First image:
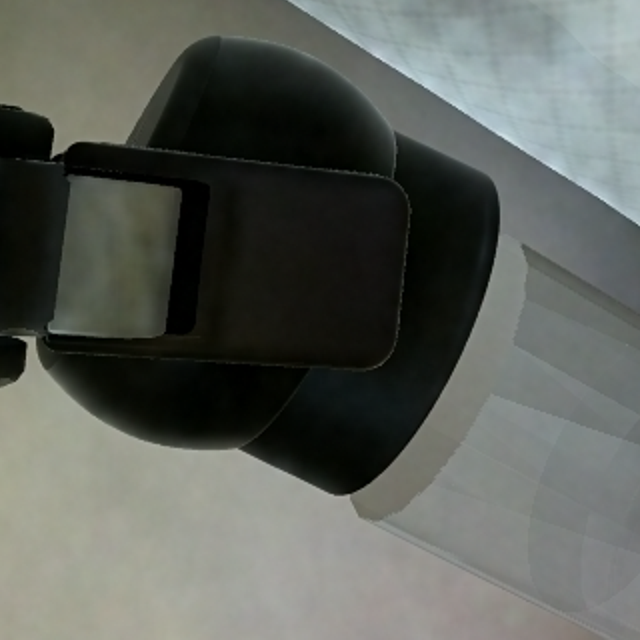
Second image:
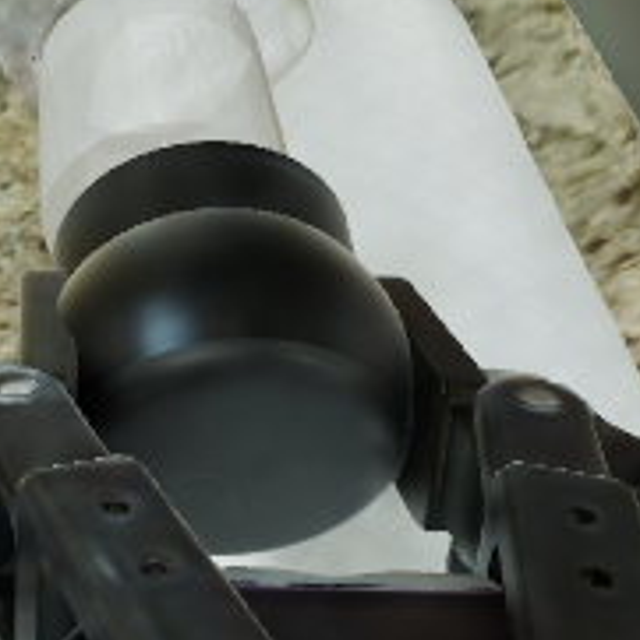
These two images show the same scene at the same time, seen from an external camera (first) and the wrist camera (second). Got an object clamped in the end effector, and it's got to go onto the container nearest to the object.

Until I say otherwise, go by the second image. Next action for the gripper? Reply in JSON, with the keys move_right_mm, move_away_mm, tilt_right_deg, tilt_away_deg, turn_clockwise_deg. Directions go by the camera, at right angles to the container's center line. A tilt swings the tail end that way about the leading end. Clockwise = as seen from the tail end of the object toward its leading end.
{"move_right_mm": -4.0, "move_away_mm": -4.5, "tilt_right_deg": 0, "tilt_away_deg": 4, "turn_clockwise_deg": 0}
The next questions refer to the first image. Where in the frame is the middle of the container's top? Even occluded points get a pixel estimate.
(433, 372)
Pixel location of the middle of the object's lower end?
(405, 327)
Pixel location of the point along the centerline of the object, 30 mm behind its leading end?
(206, 233)
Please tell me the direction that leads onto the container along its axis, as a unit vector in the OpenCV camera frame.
[0.82, 0.50, 0.29]
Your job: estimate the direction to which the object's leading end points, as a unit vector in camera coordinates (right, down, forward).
[0.84, 0.45, 0.31]
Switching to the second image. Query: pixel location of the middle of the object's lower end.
(198, 256)
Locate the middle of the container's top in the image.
(168, 219)
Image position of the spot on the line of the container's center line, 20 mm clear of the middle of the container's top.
(181, 310)
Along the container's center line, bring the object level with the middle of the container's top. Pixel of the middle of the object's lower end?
(195, 234)
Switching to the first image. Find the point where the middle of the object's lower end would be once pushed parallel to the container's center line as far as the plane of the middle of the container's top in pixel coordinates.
(434, 344)
